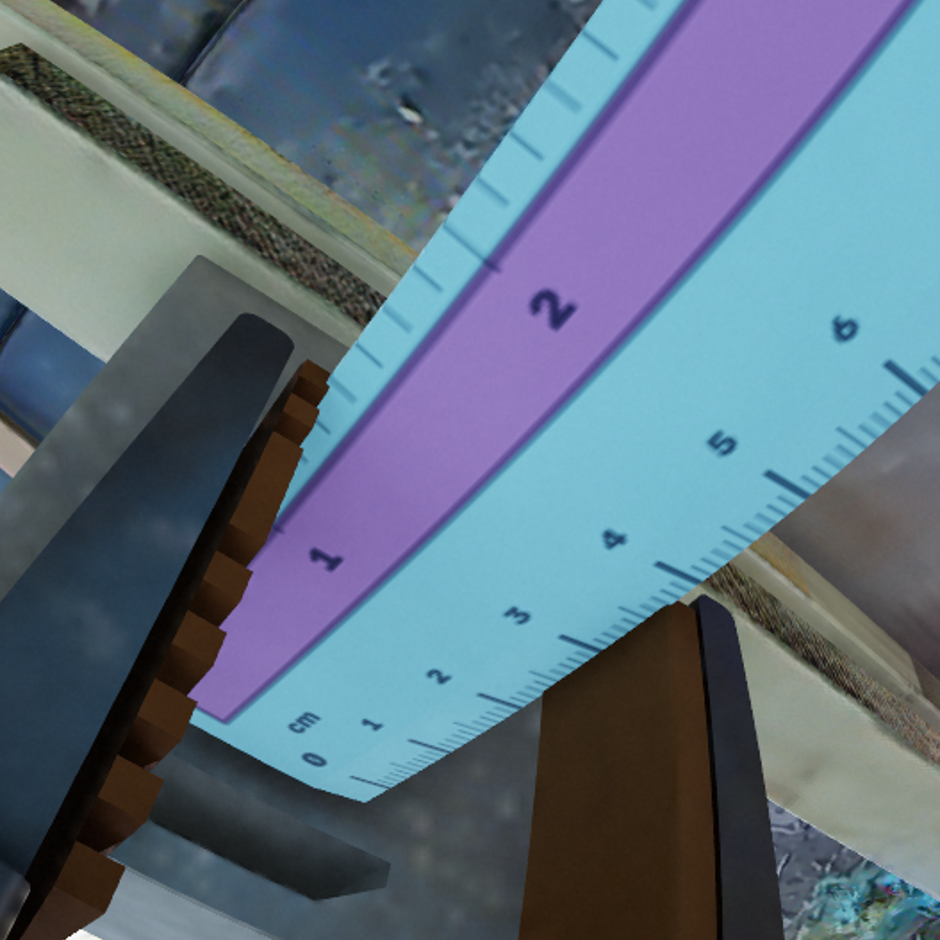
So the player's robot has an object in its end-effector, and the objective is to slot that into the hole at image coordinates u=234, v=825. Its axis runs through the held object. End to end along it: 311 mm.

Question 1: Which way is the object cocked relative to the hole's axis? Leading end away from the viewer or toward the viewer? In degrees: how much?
4° away
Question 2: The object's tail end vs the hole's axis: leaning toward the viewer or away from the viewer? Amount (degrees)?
4° toward
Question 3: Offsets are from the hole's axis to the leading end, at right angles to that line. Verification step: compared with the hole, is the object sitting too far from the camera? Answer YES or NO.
YES
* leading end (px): [240, 741]
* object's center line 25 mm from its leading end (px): [375, 629]
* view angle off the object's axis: 32°
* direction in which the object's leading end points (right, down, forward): [-0.44, 0.65, 0.62]
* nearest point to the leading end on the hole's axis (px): [250, 813]
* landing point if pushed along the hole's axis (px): [225, 754]
